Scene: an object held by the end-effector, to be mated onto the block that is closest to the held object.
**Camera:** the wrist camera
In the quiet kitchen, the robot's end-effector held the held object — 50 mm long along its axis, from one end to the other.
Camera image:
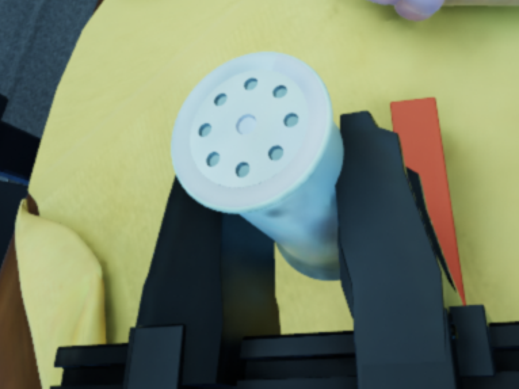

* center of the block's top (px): [432, 252]
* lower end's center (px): [333, 215]
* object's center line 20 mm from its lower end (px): [304, 185]
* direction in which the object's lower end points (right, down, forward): [0.35, 0.50, 0.79]
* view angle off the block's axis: 6°
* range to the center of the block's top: 17.4 cm
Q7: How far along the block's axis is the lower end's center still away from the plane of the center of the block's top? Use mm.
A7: Unclear when looking along the axis: probably 19 to 37 mm. A look from the side would help.
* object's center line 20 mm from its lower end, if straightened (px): [317, 199]
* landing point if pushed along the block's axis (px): [351, 232]
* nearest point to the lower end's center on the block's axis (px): [430, 237]
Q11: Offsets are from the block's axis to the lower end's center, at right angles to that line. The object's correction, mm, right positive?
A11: 21 mm
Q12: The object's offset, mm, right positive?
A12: -21 mm
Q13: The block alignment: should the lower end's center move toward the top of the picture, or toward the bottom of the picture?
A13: down
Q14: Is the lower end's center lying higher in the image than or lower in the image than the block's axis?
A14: higher
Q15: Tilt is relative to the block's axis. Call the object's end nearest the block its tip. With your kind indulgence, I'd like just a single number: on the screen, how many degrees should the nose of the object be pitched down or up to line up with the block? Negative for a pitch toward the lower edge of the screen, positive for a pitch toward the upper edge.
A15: +9°
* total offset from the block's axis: 22 mm
